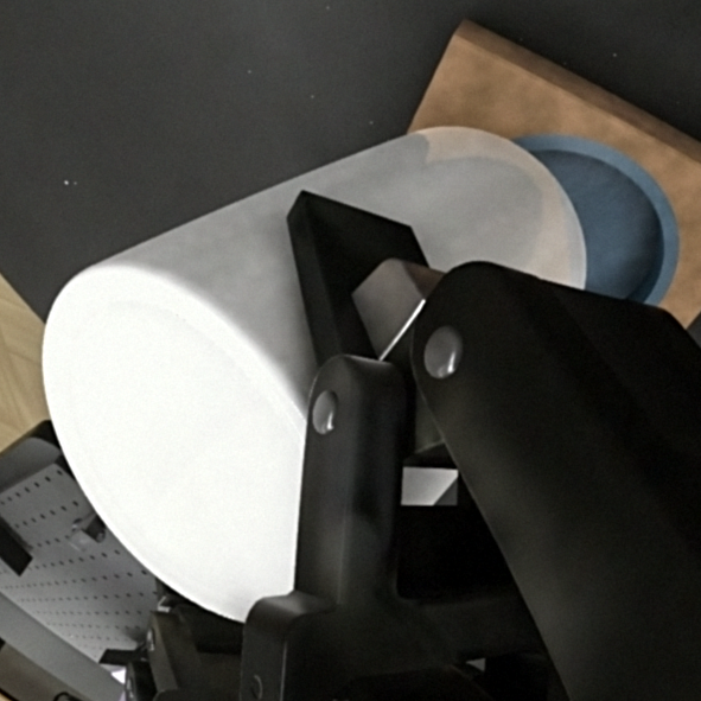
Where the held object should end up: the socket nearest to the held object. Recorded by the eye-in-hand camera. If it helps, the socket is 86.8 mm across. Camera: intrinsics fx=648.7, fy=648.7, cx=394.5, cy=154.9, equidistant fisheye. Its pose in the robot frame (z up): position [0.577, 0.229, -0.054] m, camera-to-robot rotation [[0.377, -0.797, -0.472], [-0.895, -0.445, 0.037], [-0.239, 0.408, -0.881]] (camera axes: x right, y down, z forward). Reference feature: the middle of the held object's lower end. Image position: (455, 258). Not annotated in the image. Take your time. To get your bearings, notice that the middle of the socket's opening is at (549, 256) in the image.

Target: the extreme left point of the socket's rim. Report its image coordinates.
(435, 237)
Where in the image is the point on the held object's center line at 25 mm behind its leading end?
(424, 282)
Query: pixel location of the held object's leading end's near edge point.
(481, 129)
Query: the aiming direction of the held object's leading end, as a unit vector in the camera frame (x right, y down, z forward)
[0.44, -0.13, 0.89]
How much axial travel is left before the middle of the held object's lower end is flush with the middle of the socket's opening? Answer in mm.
33.7 mm
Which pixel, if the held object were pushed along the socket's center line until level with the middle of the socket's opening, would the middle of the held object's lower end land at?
(470, 208)
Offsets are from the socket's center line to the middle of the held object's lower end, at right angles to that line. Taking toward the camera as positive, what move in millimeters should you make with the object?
-15.2 mm
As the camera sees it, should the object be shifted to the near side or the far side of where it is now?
the far side
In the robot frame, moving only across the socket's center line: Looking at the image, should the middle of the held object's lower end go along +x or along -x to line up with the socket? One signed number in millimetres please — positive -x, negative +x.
3.7
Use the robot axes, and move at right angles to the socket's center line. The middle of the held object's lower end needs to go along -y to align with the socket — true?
yes
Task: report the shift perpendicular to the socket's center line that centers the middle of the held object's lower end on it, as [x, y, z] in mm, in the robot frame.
[-3.7, -35.1, 0.0]
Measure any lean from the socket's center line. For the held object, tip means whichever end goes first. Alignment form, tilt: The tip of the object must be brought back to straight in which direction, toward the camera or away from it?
The tip must be brought back 14° toward the camera.
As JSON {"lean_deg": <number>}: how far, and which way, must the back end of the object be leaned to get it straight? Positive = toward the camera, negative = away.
{"lean_deg": -14}
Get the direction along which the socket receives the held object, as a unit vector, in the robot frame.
[0.00, 0.00, -1.00]
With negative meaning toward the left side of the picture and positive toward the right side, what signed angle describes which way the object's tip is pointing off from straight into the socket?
+13°
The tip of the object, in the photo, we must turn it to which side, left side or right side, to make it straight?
left
